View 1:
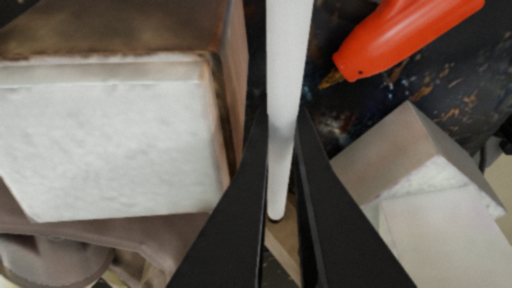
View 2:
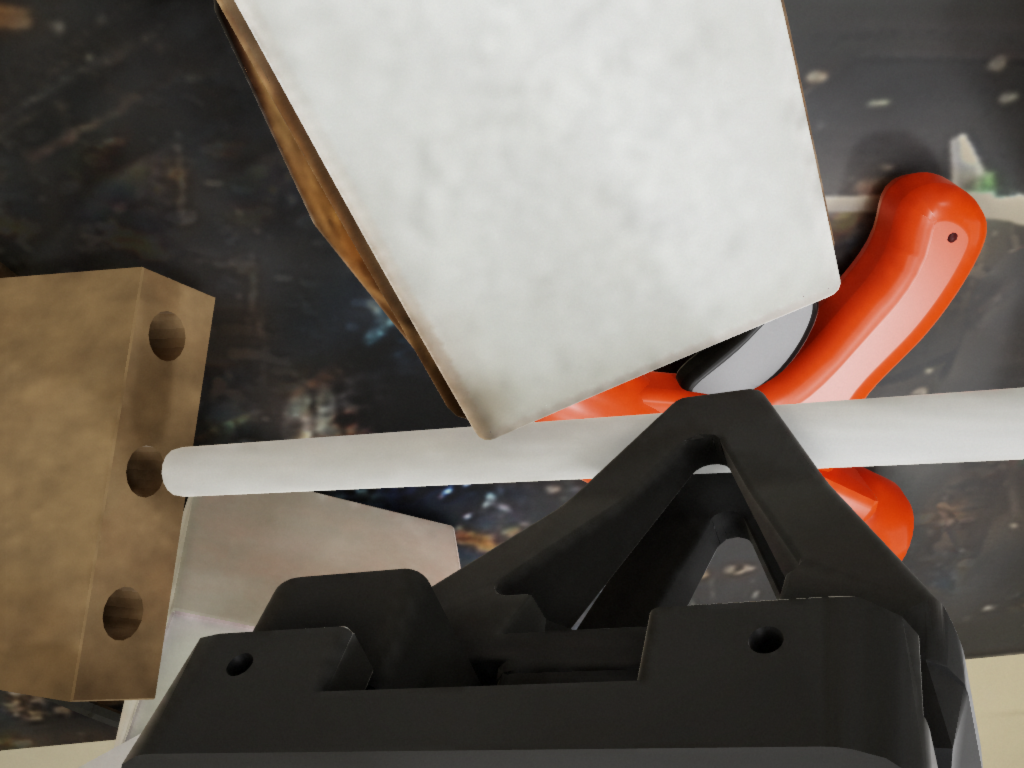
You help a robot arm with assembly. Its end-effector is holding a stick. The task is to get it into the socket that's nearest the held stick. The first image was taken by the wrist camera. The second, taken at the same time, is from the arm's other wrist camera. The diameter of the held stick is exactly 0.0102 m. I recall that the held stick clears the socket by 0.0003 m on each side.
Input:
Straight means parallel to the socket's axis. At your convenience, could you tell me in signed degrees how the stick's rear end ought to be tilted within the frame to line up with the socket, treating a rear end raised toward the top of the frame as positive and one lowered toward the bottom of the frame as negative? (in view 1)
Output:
-3°
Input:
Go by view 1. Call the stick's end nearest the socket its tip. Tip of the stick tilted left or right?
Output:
Right
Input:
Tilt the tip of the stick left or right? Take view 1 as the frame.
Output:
Left
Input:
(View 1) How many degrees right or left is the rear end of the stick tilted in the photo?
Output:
3° left.
